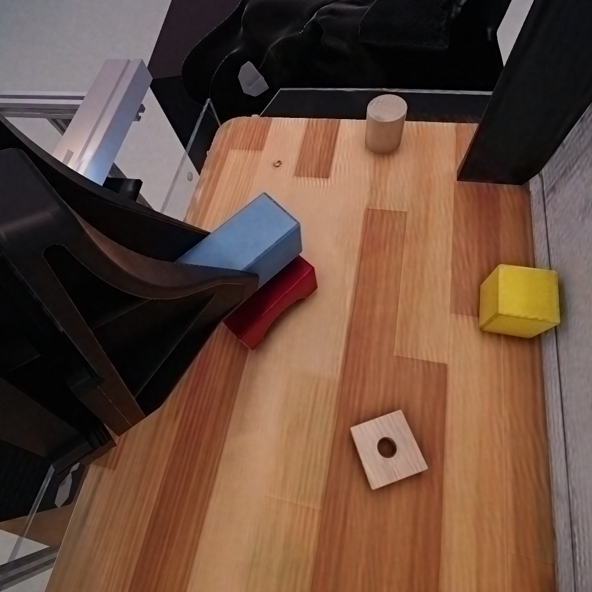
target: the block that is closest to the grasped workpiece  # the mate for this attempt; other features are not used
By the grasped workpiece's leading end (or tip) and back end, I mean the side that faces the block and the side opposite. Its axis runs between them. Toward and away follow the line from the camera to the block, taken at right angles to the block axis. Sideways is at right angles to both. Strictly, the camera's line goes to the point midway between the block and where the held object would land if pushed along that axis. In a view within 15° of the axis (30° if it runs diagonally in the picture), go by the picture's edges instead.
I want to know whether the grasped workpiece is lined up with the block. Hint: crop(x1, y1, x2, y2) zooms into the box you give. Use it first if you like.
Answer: crop(140, 170, 370, 400)
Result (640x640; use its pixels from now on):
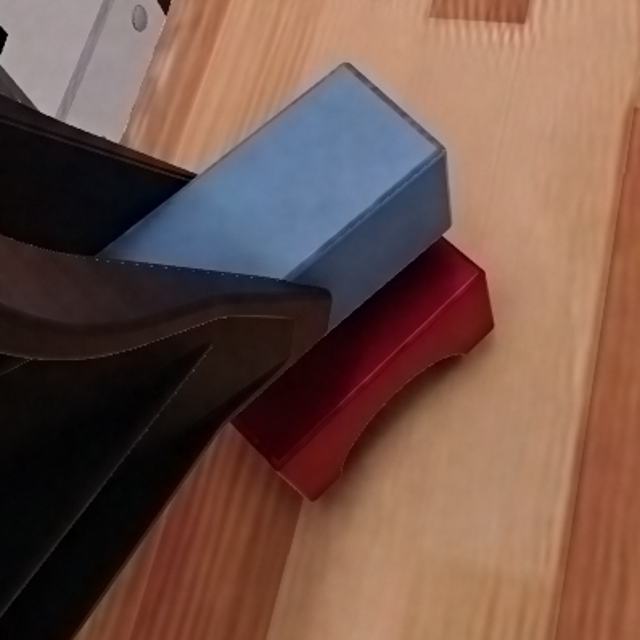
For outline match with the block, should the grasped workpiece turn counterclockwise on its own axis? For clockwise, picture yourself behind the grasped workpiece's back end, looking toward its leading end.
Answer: yes
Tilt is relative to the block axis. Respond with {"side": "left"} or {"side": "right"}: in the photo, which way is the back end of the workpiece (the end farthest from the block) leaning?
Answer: {"side": "right"}
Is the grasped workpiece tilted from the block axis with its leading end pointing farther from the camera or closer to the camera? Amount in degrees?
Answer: farther, 3.2°
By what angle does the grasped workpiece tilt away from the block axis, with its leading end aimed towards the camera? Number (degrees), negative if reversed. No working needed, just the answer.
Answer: -3.2
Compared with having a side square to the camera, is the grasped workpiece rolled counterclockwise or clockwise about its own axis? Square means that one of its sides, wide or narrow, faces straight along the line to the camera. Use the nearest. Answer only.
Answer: counterclockwise
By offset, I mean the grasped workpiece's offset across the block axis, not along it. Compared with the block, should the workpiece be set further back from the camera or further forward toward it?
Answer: Further forward
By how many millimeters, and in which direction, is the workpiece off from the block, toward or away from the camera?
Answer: 6.9 mm away from the camera
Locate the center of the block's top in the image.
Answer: [337, 324]
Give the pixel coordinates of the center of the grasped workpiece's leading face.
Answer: [299, 276]
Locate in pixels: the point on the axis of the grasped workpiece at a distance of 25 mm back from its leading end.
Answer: [270, 213]
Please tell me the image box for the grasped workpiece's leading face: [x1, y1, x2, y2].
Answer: [140, 144, 455, 423]
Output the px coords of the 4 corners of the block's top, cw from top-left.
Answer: [186, 377], [393, 191], [488, 270], [275, 472]
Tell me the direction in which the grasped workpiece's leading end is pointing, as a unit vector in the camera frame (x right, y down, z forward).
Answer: [0.07, 0.36, 0.93]
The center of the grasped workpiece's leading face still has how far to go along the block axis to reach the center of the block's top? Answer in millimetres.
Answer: 12.8 mm
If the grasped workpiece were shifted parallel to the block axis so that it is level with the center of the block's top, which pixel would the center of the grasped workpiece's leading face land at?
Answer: [315, 303]
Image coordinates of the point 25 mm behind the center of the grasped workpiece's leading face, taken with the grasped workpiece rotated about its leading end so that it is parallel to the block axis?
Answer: [261, 211]
